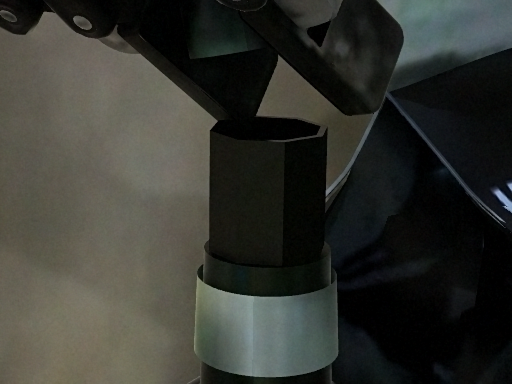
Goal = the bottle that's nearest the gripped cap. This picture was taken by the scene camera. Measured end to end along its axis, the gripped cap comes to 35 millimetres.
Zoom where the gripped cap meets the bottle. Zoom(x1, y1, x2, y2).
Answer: zoom(130, 0, 400, 270)
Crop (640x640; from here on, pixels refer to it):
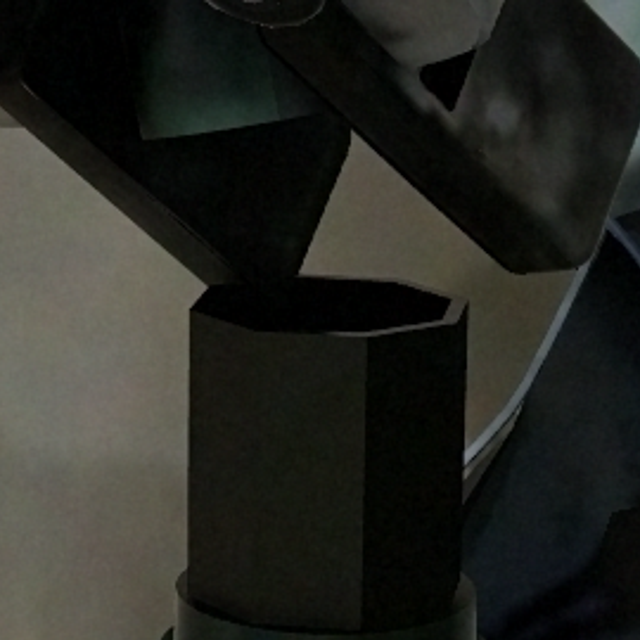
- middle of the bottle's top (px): [330, 304]
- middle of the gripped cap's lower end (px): [316, 107]
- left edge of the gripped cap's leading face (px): [141, 139]
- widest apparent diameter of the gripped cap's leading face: 354 px
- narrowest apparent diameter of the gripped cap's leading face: 14 px
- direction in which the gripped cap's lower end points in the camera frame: [0.18, 0.97, 0.14]
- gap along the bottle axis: 18.1 mm
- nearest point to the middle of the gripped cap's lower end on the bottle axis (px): [334, 102]
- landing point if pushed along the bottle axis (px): [312, 311]

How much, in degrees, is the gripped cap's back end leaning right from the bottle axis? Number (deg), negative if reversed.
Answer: -11

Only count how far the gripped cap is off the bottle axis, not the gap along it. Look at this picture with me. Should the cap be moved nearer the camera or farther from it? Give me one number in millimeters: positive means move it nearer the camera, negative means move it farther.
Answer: -3.0 mm

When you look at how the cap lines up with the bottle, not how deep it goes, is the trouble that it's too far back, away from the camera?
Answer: No

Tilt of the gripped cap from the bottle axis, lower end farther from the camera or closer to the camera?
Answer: closer

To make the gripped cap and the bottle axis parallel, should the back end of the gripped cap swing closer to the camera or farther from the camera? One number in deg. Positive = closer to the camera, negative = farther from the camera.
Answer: +7
